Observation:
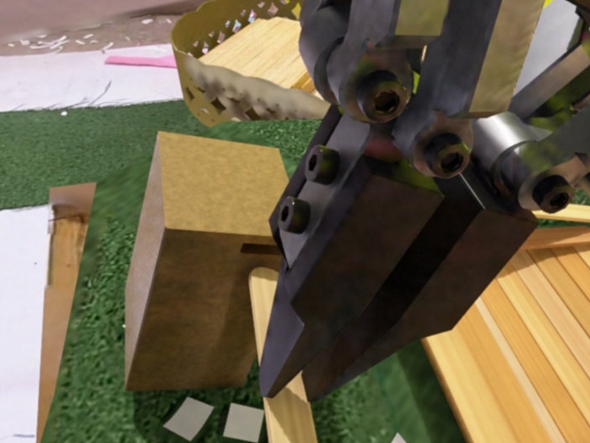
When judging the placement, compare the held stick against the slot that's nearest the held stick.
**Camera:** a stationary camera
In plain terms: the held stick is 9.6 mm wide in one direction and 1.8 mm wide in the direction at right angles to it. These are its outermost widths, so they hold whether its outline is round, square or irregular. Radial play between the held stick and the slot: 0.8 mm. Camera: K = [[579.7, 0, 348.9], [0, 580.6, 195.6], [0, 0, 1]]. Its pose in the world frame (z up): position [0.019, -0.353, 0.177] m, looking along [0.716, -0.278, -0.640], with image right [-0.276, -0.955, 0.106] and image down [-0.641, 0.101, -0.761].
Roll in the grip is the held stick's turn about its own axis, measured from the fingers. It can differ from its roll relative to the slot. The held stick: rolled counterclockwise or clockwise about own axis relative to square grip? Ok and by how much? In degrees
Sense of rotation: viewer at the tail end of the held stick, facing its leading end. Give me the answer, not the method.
1° clockwise
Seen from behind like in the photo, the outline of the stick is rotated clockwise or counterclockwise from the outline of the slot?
clockwise
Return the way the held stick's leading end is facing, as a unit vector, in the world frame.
[1.00, -0.06, -0.05]
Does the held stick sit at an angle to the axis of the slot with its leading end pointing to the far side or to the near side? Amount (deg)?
4° to the far side
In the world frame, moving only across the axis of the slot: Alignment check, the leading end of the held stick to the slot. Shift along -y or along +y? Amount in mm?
0.4 mm +y
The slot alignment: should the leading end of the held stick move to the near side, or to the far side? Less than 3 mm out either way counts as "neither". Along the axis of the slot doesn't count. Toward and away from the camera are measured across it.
Near side
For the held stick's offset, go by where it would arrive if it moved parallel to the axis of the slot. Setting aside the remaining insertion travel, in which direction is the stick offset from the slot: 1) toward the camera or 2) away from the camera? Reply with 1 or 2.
2
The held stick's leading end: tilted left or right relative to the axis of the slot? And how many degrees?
3° right
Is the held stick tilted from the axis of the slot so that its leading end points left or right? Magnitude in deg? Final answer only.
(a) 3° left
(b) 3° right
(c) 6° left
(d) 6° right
b
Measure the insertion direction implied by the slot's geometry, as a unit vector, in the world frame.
[1.00, 0.00, 0.00]
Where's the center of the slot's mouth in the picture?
[263, 249]
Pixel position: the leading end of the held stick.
[266, 269]
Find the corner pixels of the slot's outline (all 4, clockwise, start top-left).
[243, 242], [286, 245], [282, 255], [239, 252]
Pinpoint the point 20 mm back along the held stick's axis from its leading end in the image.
[276, 332]
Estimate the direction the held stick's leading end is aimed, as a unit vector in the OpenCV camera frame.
[-0.22, -0.61, 0.76]
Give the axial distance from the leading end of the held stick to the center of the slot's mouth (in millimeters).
1.9
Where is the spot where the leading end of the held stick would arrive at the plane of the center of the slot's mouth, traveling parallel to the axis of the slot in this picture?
[264, 264]
